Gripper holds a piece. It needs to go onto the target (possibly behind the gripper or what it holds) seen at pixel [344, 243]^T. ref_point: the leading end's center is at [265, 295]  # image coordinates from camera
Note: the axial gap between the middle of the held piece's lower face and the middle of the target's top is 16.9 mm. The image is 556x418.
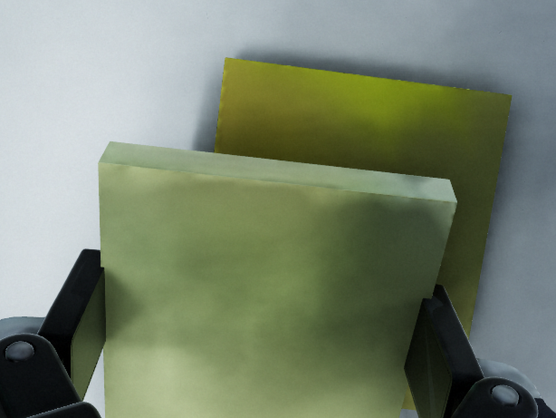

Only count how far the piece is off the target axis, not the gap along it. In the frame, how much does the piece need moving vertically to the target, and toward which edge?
9.9 mm, toward the top edge
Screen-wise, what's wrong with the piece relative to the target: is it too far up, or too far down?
It's too far down on the screen.
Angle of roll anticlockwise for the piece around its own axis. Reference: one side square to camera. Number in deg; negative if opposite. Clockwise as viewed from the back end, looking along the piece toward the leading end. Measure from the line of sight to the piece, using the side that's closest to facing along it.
-3.8
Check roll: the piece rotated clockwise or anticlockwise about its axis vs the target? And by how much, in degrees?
0.4 degrees anticlockwise
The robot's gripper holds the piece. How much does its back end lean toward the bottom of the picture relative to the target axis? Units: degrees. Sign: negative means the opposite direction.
+21.5
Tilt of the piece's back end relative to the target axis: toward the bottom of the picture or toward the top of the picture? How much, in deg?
21.5 degrees down
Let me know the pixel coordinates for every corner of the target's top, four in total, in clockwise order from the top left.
[223, 55], [514, 93], [456, 417], [185, 382]
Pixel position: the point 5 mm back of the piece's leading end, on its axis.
[264, 308]
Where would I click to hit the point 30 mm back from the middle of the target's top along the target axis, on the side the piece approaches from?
[355, 270]
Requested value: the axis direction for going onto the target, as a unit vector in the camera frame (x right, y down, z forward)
[0.01, -0.15, 0.99]
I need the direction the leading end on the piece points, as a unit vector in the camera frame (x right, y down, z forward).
[0.01, -0.50, 0.87]
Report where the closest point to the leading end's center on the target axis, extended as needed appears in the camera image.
[350, 257]
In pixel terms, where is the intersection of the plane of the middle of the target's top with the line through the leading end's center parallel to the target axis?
[267, 278]
